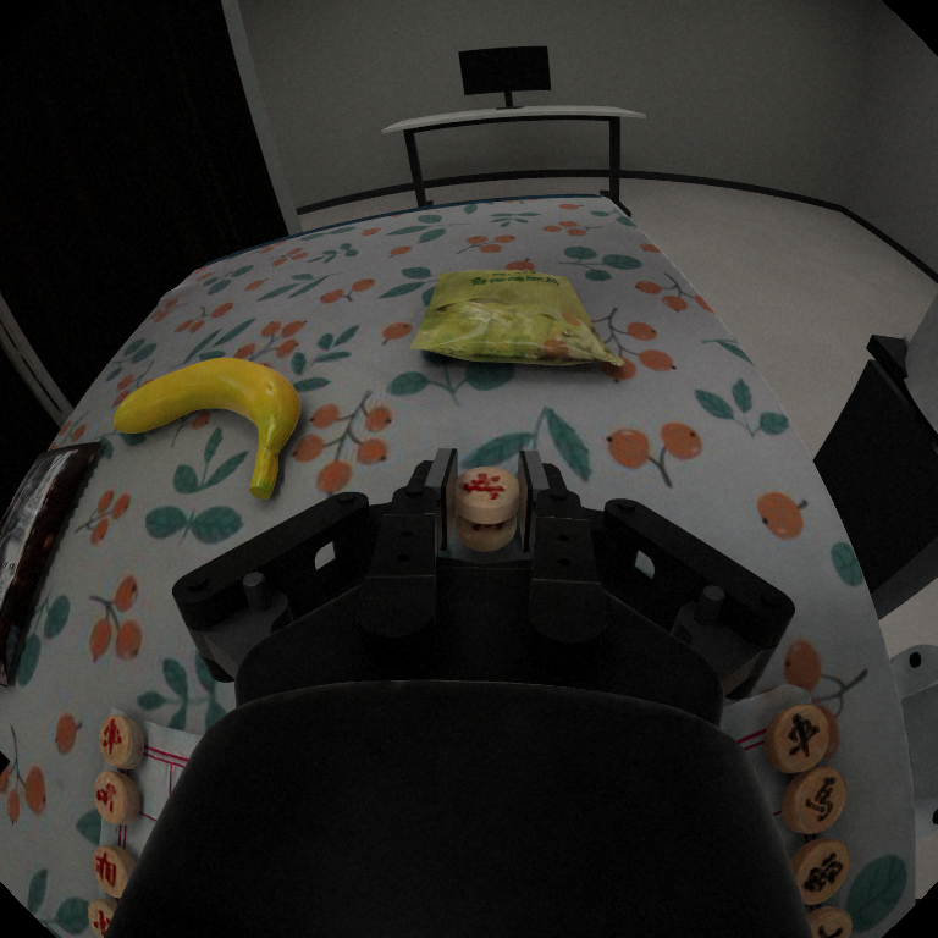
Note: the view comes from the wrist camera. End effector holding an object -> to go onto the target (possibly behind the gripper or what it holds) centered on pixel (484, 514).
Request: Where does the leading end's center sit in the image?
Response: (486, 504)
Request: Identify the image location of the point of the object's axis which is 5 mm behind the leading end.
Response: (487, 493)
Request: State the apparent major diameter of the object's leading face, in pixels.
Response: 66 px
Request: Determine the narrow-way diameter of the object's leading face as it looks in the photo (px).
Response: 41 px
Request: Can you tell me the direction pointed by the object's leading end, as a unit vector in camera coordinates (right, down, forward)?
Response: [0.01, 0.83, 0.56]
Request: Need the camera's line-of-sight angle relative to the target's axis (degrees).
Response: 34°
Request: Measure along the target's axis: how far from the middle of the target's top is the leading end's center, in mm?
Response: 10.0 mm
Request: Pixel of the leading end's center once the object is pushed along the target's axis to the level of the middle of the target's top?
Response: (489, 518)
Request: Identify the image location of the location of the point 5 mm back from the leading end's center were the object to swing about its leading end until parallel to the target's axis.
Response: (485, 496)
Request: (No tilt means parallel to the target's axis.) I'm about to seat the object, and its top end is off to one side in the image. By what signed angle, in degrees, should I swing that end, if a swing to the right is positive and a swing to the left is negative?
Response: -8°
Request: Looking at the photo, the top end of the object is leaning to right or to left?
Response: right
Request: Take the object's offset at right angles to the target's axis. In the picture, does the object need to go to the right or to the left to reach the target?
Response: It needs to go to the left.
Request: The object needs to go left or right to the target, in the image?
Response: Left
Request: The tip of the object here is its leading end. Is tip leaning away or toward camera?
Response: toward
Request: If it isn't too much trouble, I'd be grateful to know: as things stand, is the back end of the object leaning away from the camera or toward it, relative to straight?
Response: Away
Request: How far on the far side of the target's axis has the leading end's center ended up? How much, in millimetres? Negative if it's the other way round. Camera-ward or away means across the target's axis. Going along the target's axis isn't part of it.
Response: -2.3
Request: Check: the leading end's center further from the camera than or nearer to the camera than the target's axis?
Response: nearer
